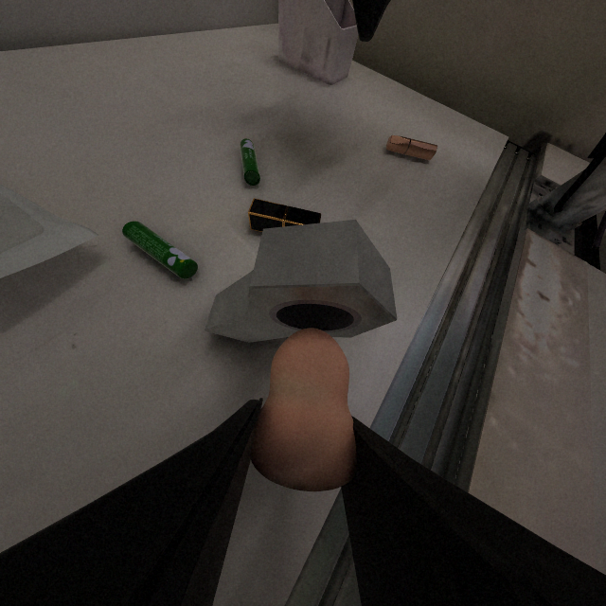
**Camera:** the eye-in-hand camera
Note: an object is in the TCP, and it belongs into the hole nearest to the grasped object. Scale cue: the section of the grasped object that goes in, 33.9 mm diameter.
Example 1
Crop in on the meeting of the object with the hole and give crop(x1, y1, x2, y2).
crop(200, 260, 480, 540)
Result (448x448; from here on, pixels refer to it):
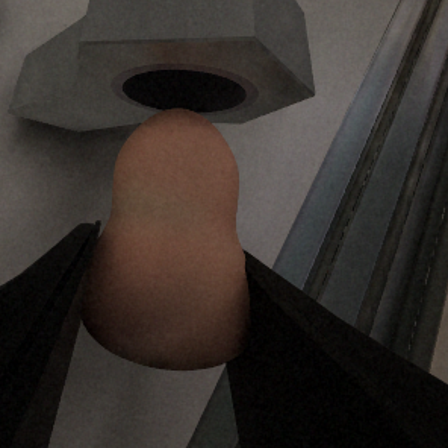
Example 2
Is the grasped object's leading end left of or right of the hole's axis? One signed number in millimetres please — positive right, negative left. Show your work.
Leading end at (180, 109), hole at (183, 95)
Gap along the axis ≈ 3.8 mm
Pushed straight in, it lands at (181, 97)
Its miss has a component of 1.5 px left
Scale that way ≈ 3.25 px/mm
Offset = 1.5 / 3.25 = 0.5 mm
Answer: -0.5
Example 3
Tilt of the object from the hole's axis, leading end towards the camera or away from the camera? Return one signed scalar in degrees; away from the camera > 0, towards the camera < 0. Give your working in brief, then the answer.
Leading end at (180, 109)
50 mm back along its center line: (166, 316)
If it were straight, that would be at (167, 315)
The difference has a component of 0.6 px towards the camera
At about 1.49 px/mm, that's 0.6 / 1.49 = 0.4 mm
Its tail end leans asin(0.4 / 50) = 0° that way
Answer: 0
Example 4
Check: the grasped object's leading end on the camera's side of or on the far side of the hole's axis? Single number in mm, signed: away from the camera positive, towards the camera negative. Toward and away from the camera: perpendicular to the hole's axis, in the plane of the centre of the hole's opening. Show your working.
Leading end at (180, 109), hole at (183, 95)
Gap along the axis ≈ 3.8 mm
Pushed straight in, it lands at (181, 97)
Its miss has a component of 2.0 px away from the camera
Scale that way ≈ 1.09 px/mm
Offset = 2.0 / 1.09 = 1.8 mm
Answer: 1.8
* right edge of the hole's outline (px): (245, 99)
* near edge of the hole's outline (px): (184, 69)
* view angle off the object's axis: 73°
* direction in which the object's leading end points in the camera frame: [0.09, -0.90, 0.42]
